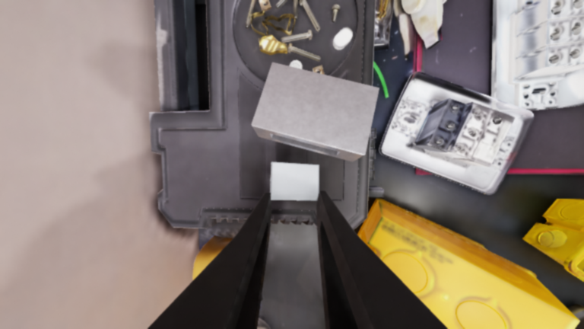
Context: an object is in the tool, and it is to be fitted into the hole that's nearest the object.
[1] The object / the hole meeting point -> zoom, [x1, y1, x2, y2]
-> [260, 90, 390, 220]
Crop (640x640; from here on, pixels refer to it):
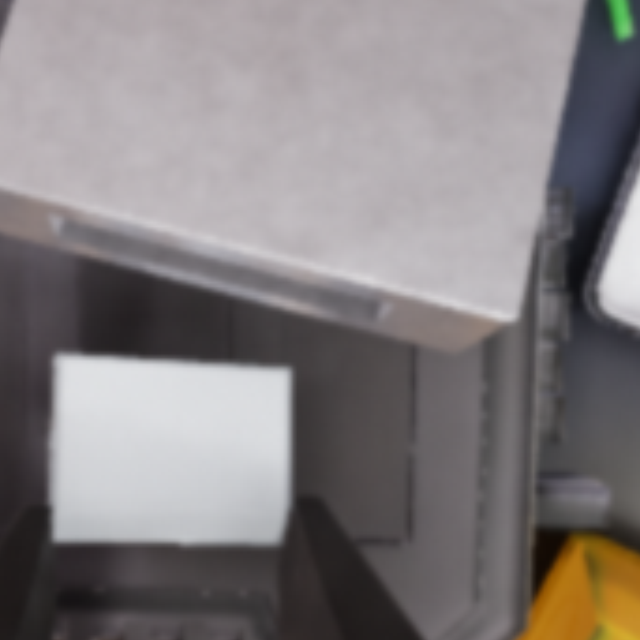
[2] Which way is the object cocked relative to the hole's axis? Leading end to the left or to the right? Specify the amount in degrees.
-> 14.0 deg left
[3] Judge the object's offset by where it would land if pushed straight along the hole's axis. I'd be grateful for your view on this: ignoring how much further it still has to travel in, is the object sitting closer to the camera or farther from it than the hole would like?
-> farther
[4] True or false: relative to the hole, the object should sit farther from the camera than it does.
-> False
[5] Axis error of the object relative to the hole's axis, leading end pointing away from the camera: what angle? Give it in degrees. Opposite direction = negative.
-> -1.4
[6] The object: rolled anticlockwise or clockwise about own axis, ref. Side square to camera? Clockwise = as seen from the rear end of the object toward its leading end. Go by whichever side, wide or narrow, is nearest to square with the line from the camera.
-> clockwise
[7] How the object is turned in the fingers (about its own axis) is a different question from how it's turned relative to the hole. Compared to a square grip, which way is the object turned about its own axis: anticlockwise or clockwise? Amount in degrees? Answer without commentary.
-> 12.8 deg clockwise
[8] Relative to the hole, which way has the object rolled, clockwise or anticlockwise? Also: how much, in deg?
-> 14.3 deg clockwise
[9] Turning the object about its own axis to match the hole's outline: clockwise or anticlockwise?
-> anticlockwise
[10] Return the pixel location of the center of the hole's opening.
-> (217,270)
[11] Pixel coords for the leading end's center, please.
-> (175,362)
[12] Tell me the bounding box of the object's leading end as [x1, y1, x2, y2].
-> [54, 353, 291, 371]
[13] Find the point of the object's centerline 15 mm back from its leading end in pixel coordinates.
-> (172,494)
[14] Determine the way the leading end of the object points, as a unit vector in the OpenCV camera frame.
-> [0.03, -0.99, 0.14]
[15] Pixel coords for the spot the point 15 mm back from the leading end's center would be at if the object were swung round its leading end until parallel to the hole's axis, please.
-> (140,489)
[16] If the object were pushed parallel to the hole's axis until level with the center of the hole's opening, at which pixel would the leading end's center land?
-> (188,316)
